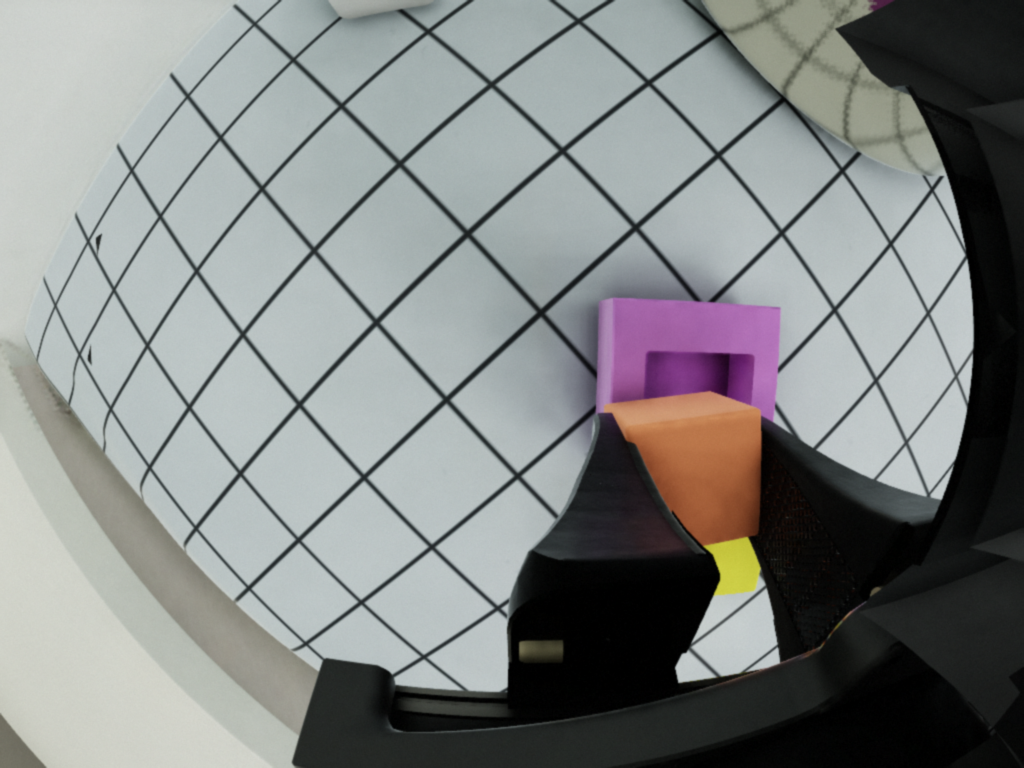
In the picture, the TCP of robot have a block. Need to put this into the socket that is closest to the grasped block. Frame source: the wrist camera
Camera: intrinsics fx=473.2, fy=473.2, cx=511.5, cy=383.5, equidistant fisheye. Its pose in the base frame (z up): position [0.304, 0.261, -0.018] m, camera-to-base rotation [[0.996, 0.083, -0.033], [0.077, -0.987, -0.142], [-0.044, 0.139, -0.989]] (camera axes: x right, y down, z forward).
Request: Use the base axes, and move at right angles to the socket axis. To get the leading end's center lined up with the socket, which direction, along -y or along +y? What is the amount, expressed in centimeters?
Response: 1.34 cm +y

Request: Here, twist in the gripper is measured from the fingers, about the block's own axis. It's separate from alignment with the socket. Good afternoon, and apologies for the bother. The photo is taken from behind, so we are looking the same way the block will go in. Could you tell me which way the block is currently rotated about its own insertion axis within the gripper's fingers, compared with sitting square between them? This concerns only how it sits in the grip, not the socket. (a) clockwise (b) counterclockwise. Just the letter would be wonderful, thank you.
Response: b

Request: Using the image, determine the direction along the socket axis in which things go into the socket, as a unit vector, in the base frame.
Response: [0.00, 0.00, -1.00]

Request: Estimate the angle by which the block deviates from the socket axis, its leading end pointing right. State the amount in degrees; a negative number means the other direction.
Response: -1

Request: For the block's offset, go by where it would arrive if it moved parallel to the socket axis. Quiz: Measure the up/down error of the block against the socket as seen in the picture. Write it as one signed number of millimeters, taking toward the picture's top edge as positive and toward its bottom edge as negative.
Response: -12.6 mm

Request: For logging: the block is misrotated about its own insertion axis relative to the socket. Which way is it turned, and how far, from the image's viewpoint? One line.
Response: counterclockwise 7 degrees

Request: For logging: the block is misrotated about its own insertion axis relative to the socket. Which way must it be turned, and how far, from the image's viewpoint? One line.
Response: clockwise 7 degrees

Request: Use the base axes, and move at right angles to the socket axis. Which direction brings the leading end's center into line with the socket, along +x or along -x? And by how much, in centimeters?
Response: 1.05 cm +x

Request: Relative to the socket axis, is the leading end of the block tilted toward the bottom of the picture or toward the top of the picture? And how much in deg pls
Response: 1° down

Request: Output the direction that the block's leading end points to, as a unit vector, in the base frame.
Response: [-0.01, -0.03, -1.00]

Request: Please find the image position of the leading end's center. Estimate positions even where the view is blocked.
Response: (662, 451)

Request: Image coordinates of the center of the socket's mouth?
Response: (699, 409)

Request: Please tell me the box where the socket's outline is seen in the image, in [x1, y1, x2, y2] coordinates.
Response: [639, 350, 754, 465]

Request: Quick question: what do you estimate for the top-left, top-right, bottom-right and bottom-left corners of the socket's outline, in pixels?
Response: (645, 350), (754, 354), (744, 463), (639, 465)

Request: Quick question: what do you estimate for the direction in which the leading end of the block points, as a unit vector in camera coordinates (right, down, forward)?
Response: [0.03, -0.11, 0.99]

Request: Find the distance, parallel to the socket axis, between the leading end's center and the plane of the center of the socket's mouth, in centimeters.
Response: 0.10 cm

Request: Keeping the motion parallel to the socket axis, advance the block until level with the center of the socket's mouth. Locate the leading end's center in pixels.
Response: (661, 450)

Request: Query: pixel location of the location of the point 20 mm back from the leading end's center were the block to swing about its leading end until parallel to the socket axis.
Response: (681, 472)
